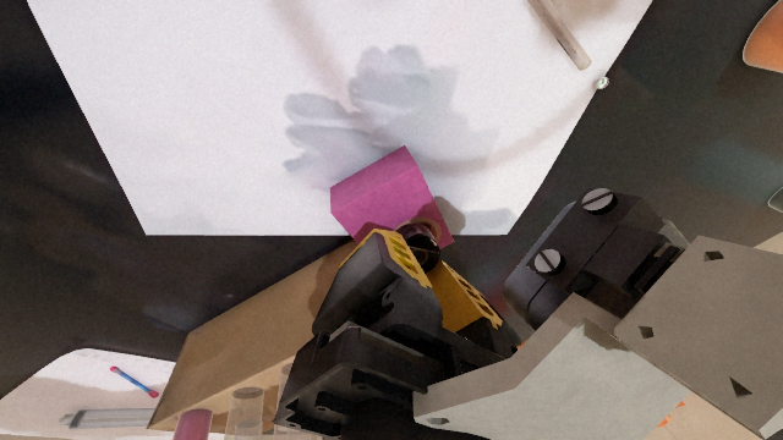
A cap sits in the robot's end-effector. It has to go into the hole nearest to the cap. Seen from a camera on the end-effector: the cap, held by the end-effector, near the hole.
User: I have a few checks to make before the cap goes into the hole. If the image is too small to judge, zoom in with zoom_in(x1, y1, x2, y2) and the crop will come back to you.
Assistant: zoom_in(350, 170, 480, 300)
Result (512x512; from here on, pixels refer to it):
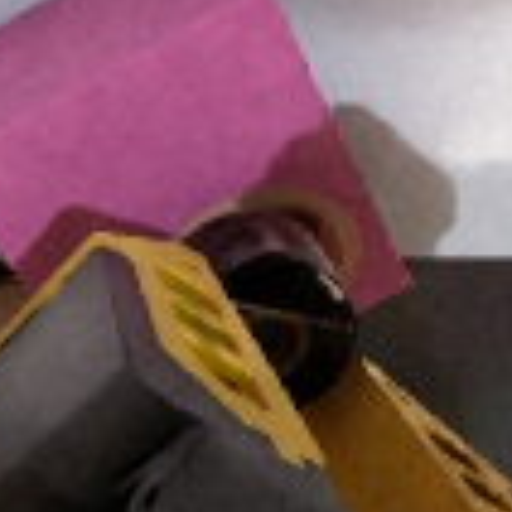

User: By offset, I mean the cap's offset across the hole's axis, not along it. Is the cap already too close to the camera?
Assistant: Yes

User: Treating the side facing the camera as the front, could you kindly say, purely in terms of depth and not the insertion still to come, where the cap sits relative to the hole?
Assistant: In front of it

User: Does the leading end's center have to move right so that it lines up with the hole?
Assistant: Yes

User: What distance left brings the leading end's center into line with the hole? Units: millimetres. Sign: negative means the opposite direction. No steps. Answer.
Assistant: -3.7

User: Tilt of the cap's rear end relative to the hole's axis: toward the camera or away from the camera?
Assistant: Toward

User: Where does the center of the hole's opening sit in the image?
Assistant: (259, 272)

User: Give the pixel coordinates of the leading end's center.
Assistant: (243, 287)

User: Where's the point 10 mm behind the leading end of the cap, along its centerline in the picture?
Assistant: (255, 315)

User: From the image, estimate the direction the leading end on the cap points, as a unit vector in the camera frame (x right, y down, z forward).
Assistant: [-0.13, -0.38, 0.91]

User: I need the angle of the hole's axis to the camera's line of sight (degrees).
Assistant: 45.6 degrees

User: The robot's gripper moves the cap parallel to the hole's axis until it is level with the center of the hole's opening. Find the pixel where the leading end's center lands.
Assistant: (237, 271)

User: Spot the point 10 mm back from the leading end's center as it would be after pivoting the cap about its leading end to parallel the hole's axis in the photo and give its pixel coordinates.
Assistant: (259, 327)

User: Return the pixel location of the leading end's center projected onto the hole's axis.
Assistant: (266, 289)
